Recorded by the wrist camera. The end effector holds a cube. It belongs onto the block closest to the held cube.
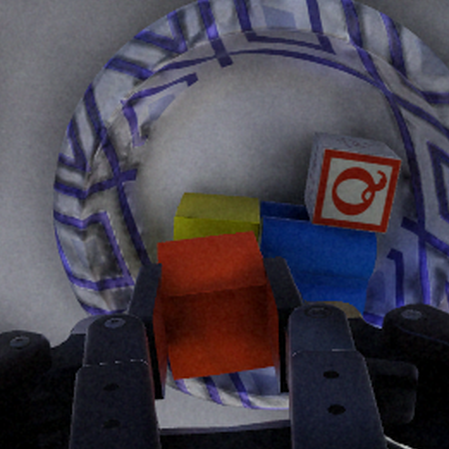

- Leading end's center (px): (209, 276)
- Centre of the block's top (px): (214, 259)
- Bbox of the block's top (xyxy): [171, 216, 260, 299]
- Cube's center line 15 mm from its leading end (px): (214, 305)
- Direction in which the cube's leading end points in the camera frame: [-0.16, -0.49, 0.86]
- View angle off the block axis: 24 degrees
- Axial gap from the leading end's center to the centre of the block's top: 19.7 mm
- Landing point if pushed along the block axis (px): (213, 251)
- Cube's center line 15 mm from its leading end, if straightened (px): (206, 299)

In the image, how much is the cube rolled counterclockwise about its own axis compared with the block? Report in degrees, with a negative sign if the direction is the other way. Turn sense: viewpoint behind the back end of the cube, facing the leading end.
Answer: 8

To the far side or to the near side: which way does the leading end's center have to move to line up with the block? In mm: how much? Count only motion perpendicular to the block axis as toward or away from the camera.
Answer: 2.7 mm to the far side

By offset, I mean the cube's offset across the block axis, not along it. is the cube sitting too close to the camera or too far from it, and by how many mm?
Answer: too close to the camera, 2.7 mm

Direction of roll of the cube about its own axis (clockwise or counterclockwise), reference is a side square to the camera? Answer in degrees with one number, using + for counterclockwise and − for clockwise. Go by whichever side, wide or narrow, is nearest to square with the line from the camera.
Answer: -3

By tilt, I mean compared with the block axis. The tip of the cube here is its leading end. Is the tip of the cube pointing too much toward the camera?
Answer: Yes

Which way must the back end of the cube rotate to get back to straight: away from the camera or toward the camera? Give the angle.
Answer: Toward the camera, 6°

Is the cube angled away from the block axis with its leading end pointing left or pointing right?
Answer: Left

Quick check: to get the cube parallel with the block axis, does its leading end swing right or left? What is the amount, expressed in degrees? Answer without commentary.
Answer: 10 degrees right
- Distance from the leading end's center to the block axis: 2.8 mm
